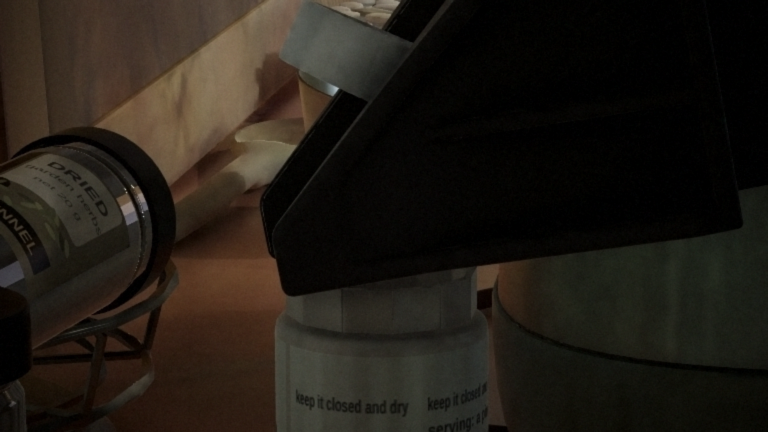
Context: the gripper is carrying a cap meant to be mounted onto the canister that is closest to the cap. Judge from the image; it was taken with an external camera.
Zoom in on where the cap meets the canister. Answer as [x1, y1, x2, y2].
[190, 0, 590, 400]
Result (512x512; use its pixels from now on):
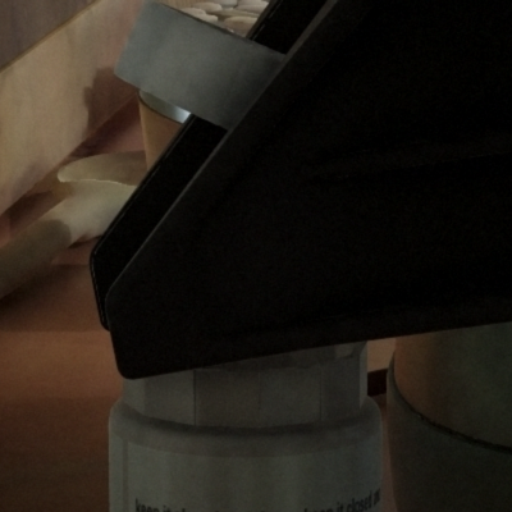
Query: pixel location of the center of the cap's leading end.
(246, 131)
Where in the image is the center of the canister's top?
(245, 344)
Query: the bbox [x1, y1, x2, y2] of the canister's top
[124, 318, 366, 372]
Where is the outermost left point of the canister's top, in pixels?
(123, 344)
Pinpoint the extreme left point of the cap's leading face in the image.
(112, 73)
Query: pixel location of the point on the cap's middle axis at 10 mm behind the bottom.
(274, 67)
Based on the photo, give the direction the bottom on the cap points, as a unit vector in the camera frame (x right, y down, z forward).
[-0.40, 0.91, 0.07]
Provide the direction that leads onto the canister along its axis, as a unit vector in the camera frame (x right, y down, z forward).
[0.00, 0.98, 0.21]
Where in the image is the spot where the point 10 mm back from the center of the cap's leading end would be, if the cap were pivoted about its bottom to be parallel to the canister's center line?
(246, 61)
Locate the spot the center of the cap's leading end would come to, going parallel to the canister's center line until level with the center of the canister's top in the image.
(247, 358)
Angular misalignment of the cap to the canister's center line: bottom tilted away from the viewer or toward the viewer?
Toward
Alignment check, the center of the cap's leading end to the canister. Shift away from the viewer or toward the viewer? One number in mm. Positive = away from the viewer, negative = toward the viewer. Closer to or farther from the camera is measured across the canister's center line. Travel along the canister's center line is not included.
9.3
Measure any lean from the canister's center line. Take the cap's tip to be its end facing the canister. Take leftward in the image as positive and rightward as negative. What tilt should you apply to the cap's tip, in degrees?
-24°
